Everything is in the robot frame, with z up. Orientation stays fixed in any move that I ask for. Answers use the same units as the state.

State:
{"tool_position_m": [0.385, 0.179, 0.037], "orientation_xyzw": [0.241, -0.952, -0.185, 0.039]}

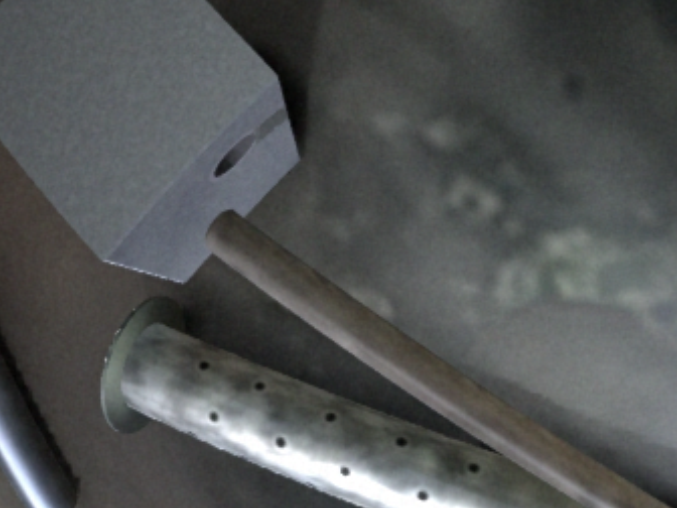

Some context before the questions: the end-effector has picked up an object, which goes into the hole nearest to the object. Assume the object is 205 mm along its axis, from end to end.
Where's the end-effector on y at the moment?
0.179 m
